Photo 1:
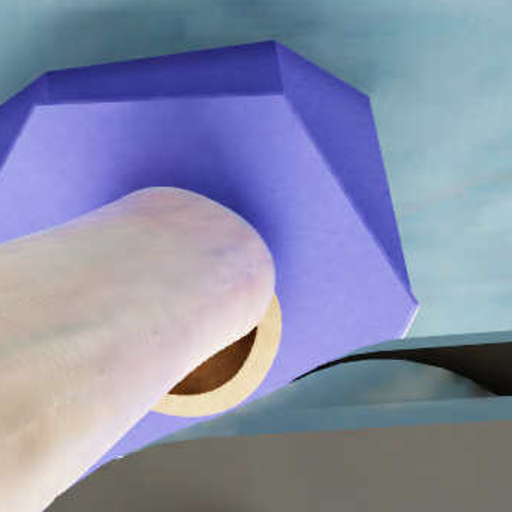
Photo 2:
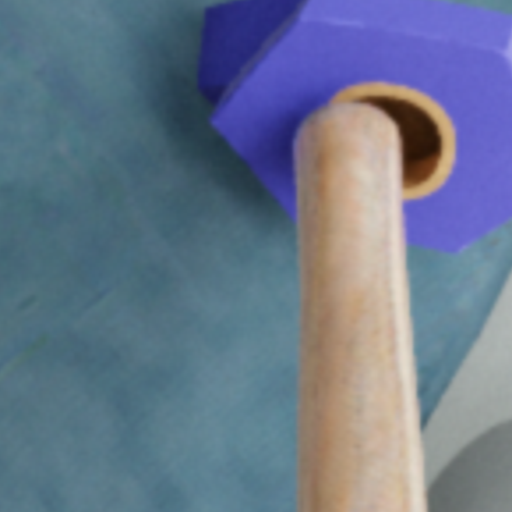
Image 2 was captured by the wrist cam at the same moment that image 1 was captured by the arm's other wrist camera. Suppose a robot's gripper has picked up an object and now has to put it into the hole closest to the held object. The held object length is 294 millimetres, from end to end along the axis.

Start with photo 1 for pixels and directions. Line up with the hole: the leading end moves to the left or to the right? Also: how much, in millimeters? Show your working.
Leading end at (186, 264), hole at (163, 312)
Gap along the axis ≈ 2.3 mm
Pushed straight in, it lands at (188, 266)
Its miss has a component of 24.9 px to the right
Scale that way ≈ 6.69 px/mm
Offset = 24.9 / 6.69 = 3.7 mm
Final answer: Left, 3.7 mm
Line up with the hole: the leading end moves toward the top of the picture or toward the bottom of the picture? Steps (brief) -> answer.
Leading end at (186, 264), hole at (163, 312)
Gap along the axis ≈ 2.3 mm
Pushed straight in, it lands at (188, 266)
Its miss has a component of 45.9 px toward the top of the picture
Scale that way ≈ 6.68 px/mm
Offset = 45.9 / 6.68 = 6.9 mm
Final answer: Down
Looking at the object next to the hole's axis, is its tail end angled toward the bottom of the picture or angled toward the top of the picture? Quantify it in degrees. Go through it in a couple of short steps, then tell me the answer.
Leading end at (186, 264)
50 mm back along its center line: (110, 309)
If it were straight, that would be at (151, 219)
The difference has a component of 88.5 px toward the bottom of the picture
At about 8.07 px/mm, that's 88.5 / 8.07 = 11.0 mm
Its tail end leans asin(11.0 / 50) = 13° that way, so its leading end points toward the top of the picture
Final answer: Down, 13 deg
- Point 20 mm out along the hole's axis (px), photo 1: (149, 300)
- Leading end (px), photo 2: (347, 143)
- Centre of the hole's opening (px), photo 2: (386, 144)
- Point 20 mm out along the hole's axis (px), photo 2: (366, 197)
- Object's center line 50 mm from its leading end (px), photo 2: (353, 298)
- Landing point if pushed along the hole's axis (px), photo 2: (349, 137)
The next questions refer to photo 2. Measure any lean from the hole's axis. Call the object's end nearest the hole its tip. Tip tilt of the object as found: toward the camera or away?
As found, the tip is tilted 3° away from the camera.
